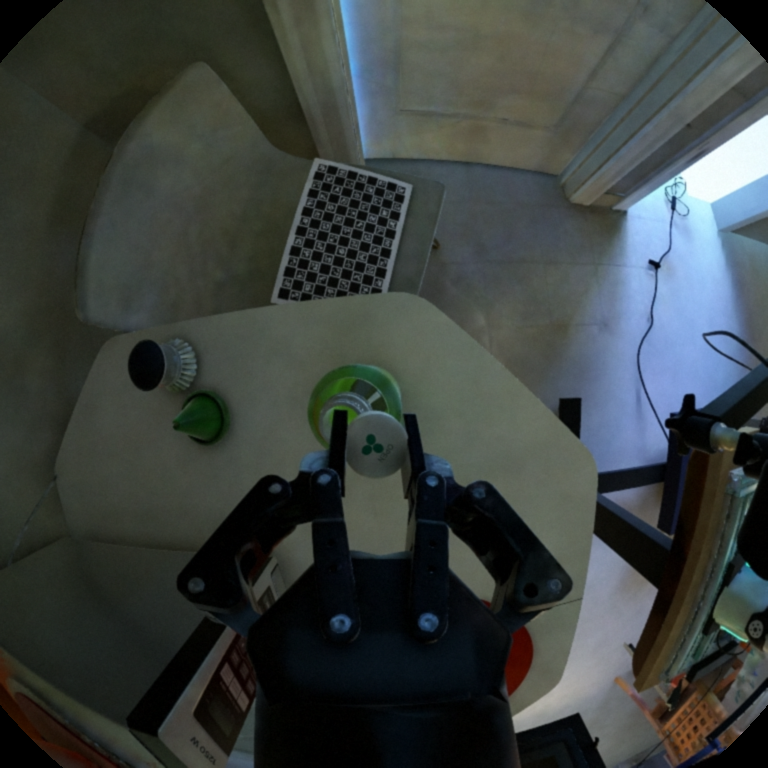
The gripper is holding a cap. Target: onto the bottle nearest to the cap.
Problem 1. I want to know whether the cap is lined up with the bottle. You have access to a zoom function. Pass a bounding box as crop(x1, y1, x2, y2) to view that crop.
crop(270, 320, 460, 510)
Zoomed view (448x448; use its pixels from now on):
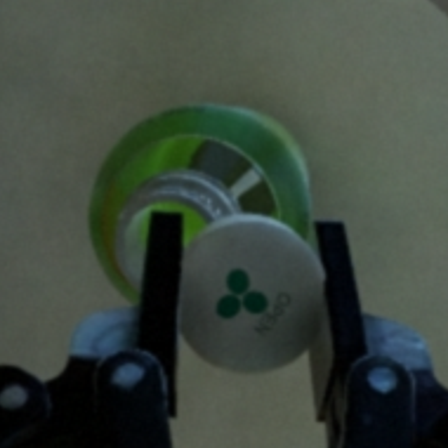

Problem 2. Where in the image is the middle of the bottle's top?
x=168, y=247

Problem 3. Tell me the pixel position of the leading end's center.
x=245, y=285

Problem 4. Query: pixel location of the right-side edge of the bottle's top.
x=224, y=248

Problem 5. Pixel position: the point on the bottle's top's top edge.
x=167, y=192

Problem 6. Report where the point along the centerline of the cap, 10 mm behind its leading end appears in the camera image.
x=248, y=293

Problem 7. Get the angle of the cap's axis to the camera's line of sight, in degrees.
10

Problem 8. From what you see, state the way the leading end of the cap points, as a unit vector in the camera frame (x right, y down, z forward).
[-0.09, 0.00, 1.00]

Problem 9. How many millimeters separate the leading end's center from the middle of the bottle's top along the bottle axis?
Hard to tell when looking along the axis: probably 8 to 27 mm. A look from the side would help.

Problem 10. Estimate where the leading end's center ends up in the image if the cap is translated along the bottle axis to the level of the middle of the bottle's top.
x=249, y=274

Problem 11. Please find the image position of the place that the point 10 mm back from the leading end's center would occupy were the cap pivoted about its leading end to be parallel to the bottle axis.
x=242, y=295

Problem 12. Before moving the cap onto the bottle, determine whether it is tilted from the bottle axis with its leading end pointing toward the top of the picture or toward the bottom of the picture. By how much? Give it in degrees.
2° down

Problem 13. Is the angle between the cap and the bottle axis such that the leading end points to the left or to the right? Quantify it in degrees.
7° left

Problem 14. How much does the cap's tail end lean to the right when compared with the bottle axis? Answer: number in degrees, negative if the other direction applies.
7

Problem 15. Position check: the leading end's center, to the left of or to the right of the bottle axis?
right

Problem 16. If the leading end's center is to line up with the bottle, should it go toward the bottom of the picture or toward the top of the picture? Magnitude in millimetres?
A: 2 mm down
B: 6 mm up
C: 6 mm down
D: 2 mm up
B

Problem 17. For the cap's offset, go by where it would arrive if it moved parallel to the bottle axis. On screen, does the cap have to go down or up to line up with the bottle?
Up

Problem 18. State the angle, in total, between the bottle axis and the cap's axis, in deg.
7
